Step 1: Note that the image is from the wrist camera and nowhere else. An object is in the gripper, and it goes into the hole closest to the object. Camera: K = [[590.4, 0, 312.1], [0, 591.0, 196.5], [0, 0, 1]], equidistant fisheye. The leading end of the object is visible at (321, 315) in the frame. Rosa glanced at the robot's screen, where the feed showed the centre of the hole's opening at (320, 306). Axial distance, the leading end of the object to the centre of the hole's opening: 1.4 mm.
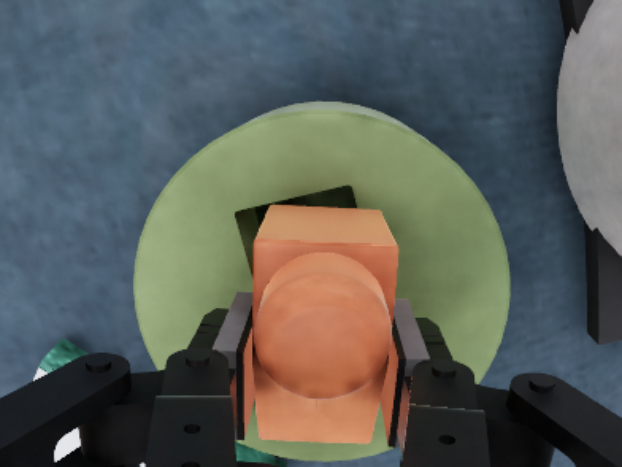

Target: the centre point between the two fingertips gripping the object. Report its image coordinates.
(320, 340)
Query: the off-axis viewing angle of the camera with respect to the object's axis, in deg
22
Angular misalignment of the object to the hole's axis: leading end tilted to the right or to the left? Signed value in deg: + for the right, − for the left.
0
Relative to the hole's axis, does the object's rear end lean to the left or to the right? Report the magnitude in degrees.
0°
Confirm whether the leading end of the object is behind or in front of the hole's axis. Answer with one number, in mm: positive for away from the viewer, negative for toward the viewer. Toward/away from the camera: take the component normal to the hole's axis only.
+2.0
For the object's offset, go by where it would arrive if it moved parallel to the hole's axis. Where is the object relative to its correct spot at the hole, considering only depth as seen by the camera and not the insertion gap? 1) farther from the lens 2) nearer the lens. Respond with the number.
1
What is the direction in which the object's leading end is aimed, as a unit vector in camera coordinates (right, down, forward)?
[0.03, -0.19, 0.98]
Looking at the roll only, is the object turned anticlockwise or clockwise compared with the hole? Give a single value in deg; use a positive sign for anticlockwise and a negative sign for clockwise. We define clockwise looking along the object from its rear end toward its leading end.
-16
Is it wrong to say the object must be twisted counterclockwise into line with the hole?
No
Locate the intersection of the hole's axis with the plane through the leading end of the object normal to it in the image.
(320, 308)
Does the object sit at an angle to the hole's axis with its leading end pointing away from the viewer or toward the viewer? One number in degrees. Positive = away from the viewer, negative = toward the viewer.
+1
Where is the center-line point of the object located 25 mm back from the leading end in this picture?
(319, 352)
